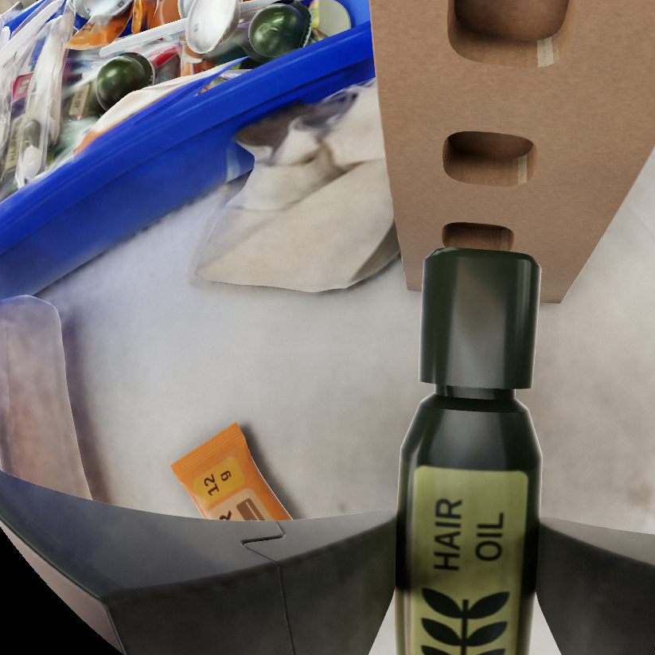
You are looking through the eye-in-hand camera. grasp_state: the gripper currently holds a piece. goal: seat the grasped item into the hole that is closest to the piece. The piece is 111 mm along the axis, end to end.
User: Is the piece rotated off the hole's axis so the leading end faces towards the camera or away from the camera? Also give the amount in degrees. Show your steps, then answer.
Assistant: If it were straight, the piece would be seen about 63° from end-on
It's seen about 77° from end-on
Its tail end leans 77 - 63 = 14° away from the camera, so its leading end points towards the camera
Answer: towards, 14°
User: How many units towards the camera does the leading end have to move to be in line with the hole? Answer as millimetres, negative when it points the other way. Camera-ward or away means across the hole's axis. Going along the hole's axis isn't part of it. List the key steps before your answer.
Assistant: Leading end at (482, 259), hole at (489, 160)
Gap along the axis ≈ 36.3 mm
Pushed straight in, it lands at (492, 130)
Its miss has a component of 30.9 px towards the camera
Scale that way ≈ 2.57 px/mm
Offset = 30.9 / 2.57 = 12.0 mm
Answer: -12.0
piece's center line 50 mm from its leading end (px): (468, 504)
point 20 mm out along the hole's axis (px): (484, 222)
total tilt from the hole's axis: 14°
